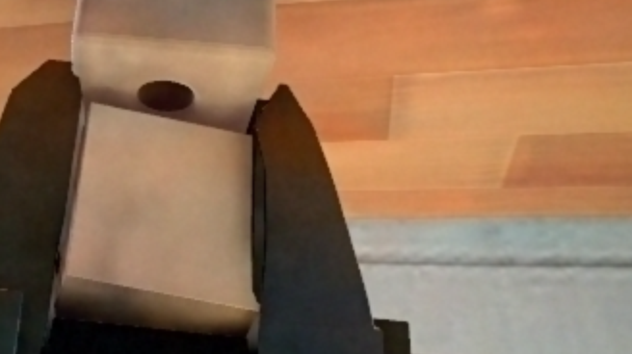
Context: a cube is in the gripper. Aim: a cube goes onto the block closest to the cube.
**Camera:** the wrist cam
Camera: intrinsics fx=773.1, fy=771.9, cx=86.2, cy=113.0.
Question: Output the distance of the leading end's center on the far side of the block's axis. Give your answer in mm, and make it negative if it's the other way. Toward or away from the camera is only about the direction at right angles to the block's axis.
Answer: 11.8

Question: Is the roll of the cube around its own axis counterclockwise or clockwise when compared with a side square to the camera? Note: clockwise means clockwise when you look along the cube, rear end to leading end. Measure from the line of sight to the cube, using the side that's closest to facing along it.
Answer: clockwise

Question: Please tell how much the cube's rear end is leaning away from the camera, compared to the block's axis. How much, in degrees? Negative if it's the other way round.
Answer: -4.1

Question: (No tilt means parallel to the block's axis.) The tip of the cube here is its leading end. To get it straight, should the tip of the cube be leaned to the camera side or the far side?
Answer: Lean it 4.1° to the camera side.

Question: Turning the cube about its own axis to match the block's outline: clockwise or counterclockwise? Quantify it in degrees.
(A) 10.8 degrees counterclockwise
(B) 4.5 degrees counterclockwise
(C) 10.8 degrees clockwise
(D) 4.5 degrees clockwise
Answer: A

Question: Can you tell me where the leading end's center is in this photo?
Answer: [160, 167]

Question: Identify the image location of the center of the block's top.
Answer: [165, 101]

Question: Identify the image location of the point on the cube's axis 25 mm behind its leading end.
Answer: [149, 308]

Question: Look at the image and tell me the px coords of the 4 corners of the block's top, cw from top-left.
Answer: [69, 36], [279, 54], [246, 154], [74, 138]

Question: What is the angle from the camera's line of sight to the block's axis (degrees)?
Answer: 56.8 degrees

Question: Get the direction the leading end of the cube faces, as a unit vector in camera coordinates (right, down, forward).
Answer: [0.12, -0.80, 0.58]

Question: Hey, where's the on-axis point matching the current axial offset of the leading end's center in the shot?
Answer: [163, 132]

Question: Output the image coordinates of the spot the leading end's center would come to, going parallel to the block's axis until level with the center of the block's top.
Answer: [162, 138]

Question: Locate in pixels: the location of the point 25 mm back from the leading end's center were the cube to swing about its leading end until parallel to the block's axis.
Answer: [149, 312]

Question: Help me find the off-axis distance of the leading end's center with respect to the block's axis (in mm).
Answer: 11.8 mm
